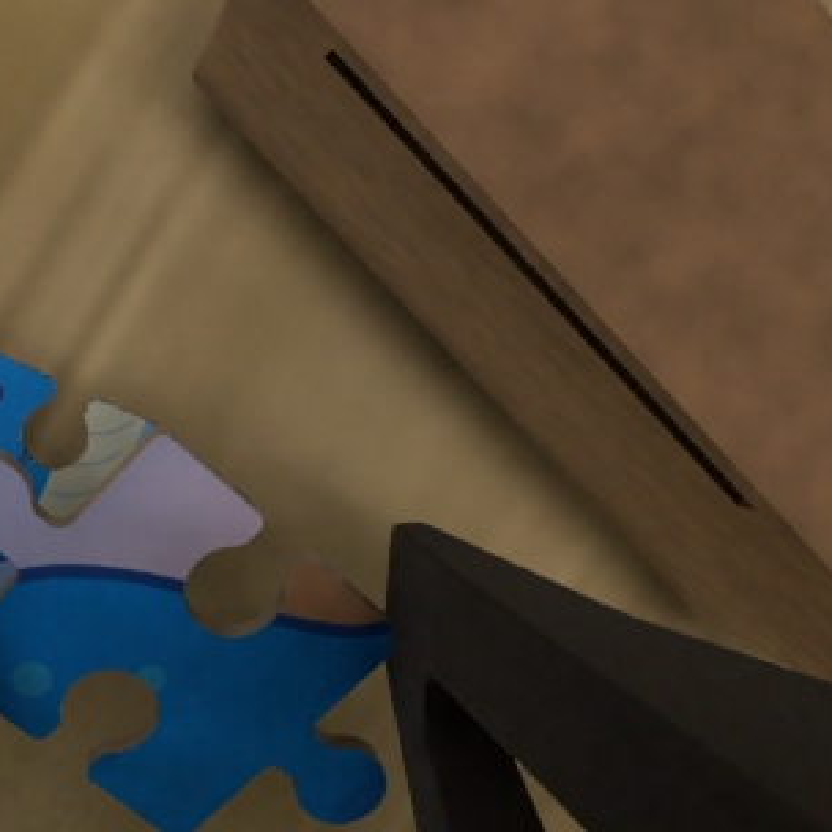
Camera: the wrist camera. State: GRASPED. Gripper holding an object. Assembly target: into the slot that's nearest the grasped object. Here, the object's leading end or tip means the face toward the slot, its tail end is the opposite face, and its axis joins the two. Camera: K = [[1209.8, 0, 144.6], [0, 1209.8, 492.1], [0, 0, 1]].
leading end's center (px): [288, 533]
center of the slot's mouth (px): [546, 289]
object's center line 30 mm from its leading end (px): [63, 750]
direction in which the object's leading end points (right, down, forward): [0.67, -0.69, -0.27]
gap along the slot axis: 30.2 mm
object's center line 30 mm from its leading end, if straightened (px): [48, 767]
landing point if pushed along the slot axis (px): [542, 285]

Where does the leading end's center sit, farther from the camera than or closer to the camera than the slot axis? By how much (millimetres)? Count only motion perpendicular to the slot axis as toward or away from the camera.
closer, 0.3 mm

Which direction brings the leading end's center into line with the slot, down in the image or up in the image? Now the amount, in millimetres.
down, 0.5 mm

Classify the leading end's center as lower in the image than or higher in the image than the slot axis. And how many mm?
higher, 0.5 mm

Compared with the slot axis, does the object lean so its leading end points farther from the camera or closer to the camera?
closer

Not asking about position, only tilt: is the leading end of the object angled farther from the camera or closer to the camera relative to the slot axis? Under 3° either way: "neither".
closer

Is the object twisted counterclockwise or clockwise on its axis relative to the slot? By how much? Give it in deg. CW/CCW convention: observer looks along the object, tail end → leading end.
clockwise, 8.2°
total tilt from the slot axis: 10.4°
